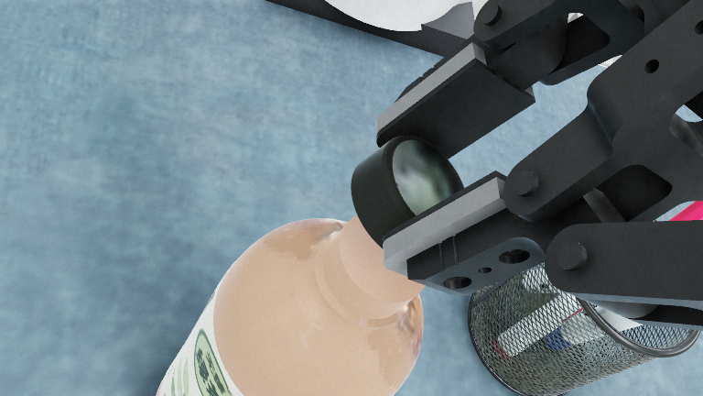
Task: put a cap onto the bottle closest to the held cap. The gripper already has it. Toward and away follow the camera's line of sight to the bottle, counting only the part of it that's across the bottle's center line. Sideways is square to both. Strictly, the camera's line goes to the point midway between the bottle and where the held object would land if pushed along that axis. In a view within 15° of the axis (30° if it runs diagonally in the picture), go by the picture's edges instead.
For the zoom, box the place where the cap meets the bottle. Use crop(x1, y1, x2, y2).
crop(240, 50, 500, 310)
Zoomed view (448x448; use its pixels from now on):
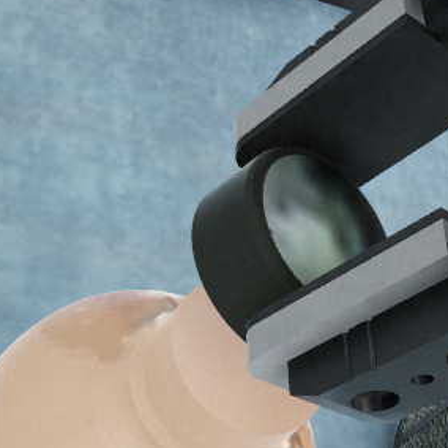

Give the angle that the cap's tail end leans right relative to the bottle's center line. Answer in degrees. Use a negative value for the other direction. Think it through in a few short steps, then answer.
Leading end at (263, 274)
10 mm back along its center line: (307, 246)
If it were straight, that would be at (292, 241)
The difference has a component of 14.5 px right
At about 6.82 px/mm, that's 14.5 / 6.82 = 2.1 mm
Its tail end leans asin(2.1 / 10) = 12° that way, so its leading end points left
So: +12

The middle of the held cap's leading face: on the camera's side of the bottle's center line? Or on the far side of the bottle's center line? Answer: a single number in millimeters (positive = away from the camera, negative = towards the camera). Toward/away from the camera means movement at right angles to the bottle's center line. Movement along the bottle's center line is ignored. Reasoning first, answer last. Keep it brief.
Leading end at (263, 274), bottle at (251, 353)
Gap along the axis ≈ 4.6 mm
Pushed straight on, it lands at (250, 288)
Its miss has a component of 45.8 px away from the camera
Scale that way ≈ 5.1 px/mm
Offset = 45.8 / 5.1 = 9.0 mm
So: +9.0
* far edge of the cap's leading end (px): (303, 229)
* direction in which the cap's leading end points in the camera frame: [-0.62, 0.42, 0.66]
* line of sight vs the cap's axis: 51 degrees
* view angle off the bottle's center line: 37 degrees
